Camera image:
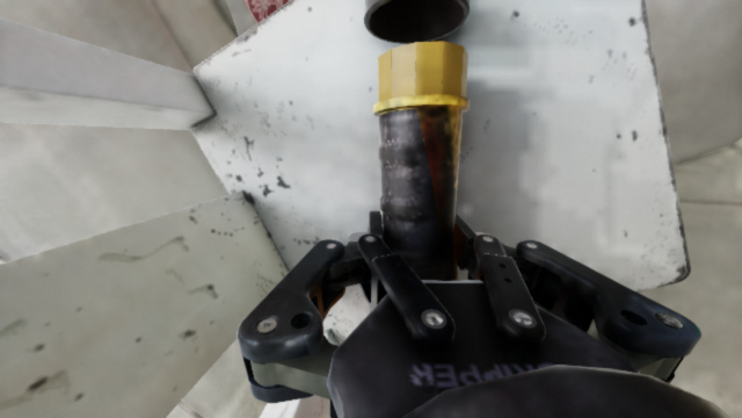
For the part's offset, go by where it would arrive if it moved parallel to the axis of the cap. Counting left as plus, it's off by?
-4 mm
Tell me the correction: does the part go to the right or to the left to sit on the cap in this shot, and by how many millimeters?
To the left, 4 millimeters
